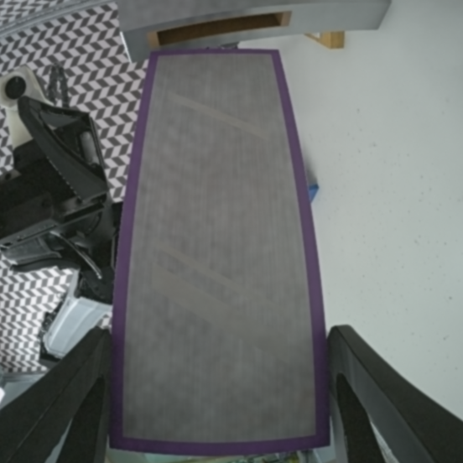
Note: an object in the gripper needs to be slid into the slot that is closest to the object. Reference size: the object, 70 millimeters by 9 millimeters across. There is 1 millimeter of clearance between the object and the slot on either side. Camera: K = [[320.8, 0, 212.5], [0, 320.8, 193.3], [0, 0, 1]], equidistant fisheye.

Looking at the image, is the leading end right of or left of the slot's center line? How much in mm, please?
left, 9.4 mm
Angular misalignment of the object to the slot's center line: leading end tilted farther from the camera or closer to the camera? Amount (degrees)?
farther, 13°
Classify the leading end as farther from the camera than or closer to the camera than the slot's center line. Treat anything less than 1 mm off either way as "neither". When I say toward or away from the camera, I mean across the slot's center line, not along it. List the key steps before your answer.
Leading end at [214, 54], slot at [222, 26]
Gap along the axis ≈ 13.0 mm
Pushed straight in, it lands at [209, 39]
Its miss has a component of 7.7 px farther from the camera
Scale that way ≈ 1.23 px/mm
Offset = 7.7 / 1.23 = 6.3 mm
Final answer: farther
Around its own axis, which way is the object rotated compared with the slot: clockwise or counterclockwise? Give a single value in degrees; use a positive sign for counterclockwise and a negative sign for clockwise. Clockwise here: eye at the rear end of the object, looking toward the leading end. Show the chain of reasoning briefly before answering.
Across its leading end, its midline runs from [151, 57] to [277, 55]
Matched to the slot, that would run from [151, 58] to [277, 54]
So it's rolled about 1° clockwise
Final answer: -1
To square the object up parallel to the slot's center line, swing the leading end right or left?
left
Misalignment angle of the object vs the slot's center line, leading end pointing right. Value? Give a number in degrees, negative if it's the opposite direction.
+10
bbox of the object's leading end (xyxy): [150, 49, 278, 63]
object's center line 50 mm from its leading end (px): [215, 121]
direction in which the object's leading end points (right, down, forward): [-0.01, -0.88, 0.48]
